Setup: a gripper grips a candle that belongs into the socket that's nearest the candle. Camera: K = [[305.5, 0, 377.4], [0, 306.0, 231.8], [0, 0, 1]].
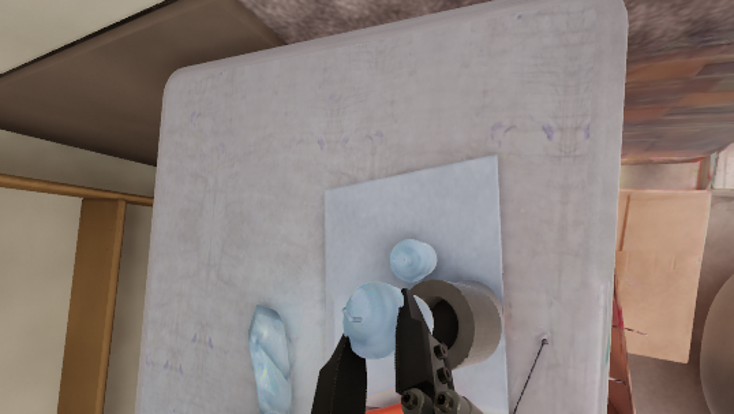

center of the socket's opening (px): (432, 324)
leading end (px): (408, 323)
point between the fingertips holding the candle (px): (381, 304)
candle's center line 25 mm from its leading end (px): (387, 320)
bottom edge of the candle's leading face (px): (409, 352)
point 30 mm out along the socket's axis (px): (407, 324)
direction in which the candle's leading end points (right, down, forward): [0.54, 0.29, 0.79]
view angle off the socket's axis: 30 degrees
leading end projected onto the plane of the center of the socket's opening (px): (435, 322)
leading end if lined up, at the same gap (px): (405, 324)

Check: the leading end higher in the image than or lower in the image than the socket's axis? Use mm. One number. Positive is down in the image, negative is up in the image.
-1.0

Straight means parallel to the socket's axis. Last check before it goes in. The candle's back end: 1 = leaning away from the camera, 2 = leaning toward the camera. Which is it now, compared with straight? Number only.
2

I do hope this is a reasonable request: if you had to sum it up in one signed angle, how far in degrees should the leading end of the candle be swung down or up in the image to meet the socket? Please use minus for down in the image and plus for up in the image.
+3°

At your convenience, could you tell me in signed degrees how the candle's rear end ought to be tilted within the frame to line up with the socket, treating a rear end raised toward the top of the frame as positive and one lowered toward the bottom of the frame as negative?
-3°
